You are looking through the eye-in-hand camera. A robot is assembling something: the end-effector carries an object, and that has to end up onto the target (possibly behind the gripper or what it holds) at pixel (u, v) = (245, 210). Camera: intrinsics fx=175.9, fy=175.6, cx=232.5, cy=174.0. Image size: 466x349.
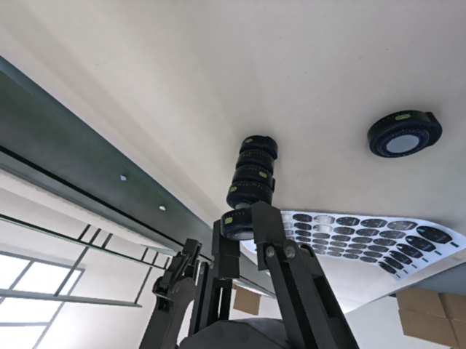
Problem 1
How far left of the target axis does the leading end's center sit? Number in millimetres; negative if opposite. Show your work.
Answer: Leading end at (244, 216), target at (245, 210)
Gap along the axis ≈ 5.1 mm
Pushed straight on, it lands at (246, 209)
Its miss has a component of 0.3 px right
Scale that way ≈ 1.54 px/mm
Offset = 0.3 / 1.54 = 0.2 mm
Answer: -0.2
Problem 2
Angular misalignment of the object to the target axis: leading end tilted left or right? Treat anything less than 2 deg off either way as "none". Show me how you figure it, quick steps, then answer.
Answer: Leading end at (244, 216)
10 mm back along its center line: (246, 232)
If it were straight, that would be at (241, 232)
The difference has a component of 4.7 px right
At about 1.67 px/mm, that's 4.7 / 1.67 = 2.8 mm
Its back end leans asin(2.8 / 10) = 16° that way, so its leading end points left
Answer: left
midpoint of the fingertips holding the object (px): (245, 220)
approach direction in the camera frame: [0.23, -0.80, 0.55]
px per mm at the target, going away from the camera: 0.6
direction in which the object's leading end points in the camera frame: [-0.05, -0.83, 0.56]
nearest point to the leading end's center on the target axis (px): (244, 217)
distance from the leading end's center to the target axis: 1.6 mm
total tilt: 16 deg
